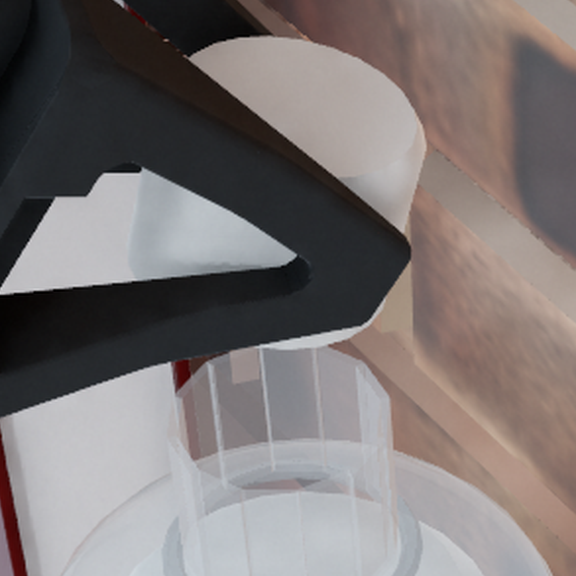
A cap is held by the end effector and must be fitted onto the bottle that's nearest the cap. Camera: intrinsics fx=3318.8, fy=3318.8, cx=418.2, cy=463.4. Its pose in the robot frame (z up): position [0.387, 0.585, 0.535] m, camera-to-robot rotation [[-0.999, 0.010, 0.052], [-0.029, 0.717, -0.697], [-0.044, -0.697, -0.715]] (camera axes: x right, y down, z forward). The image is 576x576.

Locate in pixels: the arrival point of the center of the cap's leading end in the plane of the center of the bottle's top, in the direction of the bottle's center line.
[265, 341]
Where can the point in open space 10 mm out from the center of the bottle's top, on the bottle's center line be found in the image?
[272, 366]
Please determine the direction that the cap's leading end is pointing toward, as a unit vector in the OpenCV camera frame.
[-0.20, 0.73, 0.65]
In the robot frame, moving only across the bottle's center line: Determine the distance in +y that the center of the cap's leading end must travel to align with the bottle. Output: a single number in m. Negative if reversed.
0.016
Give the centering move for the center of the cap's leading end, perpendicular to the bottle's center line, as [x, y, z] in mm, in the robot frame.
[-2.8, 15.8, 0.0]
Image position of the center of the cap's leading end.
[257, 267]
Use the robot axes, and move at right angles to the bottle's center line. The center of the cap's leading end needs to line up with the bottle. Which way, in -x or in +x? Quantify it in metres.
-x, 0.003 m
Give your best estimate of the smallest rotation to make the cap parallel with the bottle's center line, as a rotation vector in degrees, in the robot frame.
[-4, 14, 0]
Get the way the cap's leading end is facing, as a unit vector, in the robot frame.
[0.24, 0.07, -0.97]
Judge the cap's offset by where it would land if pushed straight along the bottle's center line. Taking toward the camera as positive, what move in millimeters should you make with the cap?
16 mm
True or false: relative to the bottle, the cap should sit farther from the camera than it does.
False
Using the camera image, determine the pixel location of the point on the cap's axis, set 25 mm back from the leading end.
[287, 128]
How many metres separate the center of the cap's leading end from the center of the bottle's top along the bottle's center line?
0.015 m
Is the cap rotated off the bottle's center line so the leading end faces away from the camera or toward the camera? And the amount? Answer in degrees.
toward, 2 deg
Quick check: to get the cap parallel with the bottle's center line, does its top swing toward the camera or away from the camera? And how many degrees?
toward, 2 deg
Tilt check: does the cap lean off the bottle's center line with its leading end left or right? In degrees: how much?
left, 14 deg
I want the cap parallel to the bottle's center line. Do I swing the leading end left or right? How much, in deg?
right, 14 deg
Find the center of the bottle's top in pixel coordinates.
[278, 416]
